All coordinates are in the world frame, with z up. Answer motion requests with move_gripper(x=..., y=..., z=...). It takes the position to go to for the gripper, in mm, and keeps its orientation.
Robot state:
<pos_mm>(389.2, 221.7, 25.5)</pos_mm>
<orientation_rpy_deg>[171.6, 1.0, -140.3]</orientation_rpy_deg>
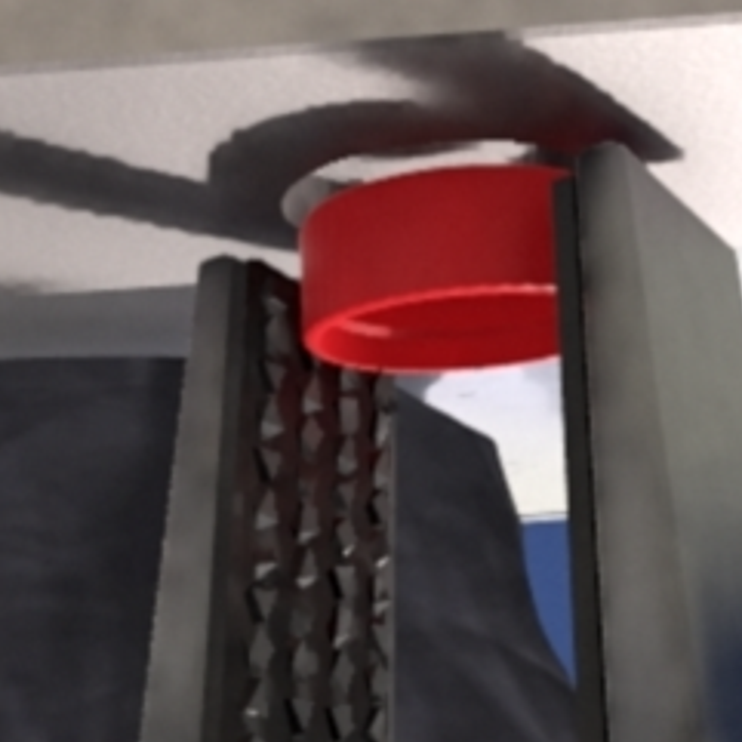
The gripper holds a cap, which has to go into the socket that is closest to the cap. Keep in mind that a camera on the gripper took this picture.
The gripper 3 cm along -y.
move_gripper(x=389.2, y=191.7, z=25.5)
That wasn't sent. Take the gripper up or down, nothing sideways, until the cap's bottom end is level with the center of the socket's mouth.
move_gripper(x=389.2, y=221.7, z=22.6)
